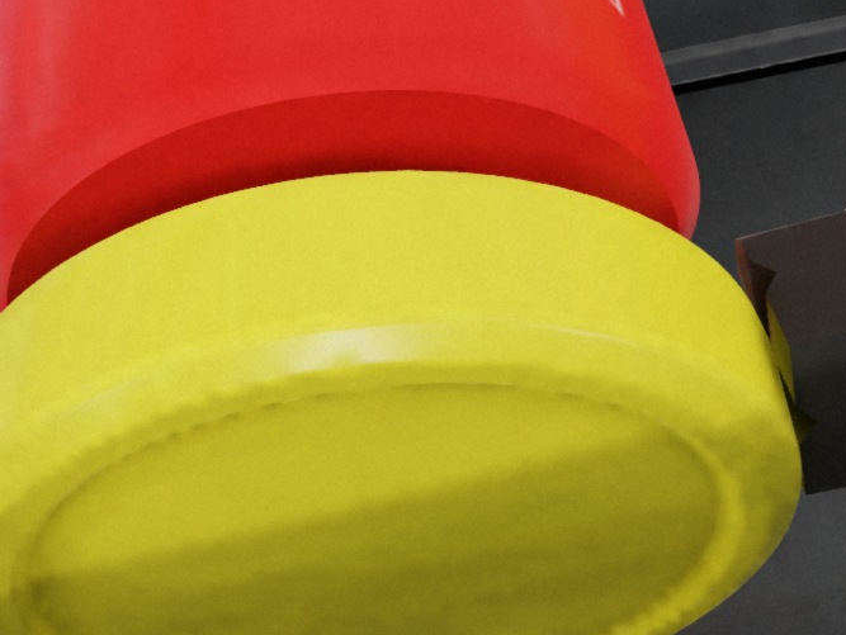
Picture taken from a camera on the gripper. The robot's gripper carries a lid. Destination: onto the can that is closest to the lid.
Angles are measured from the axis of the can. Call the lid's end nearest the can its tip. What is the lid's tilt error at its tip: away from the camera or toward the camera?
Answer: The tip is off by 9° away from the camera.

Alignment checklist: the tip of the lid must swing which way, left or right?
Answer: left

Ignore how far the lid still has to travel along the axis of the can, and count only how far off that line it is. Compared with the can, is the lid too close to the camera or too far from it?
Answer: Too far
